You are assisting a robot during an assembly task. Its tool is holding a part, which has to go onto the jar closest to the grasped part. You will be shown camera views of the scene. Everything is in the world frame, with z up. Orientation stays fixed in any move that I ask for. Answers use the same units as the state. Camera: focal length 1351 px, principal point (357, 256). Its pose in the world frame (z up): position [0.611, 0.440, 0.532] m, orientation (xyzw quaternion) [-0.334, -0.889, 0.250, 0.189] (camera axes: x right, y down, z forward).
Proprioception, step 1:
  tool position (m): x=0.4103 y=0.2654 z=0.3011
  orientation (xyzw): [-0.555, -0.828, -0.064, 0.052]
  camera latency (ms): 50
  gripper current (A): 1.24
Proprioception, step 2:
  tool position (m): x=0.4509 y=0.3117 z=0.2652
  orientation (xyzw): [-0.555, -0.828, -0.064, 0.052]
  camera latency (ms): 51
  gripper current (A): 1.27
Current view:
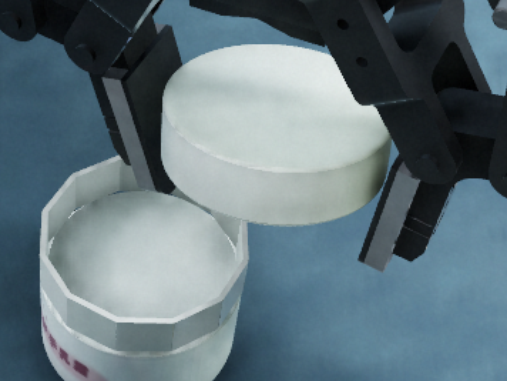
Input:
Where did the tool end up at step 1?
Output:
x=0.4103 y=0.2654 z=0.3011
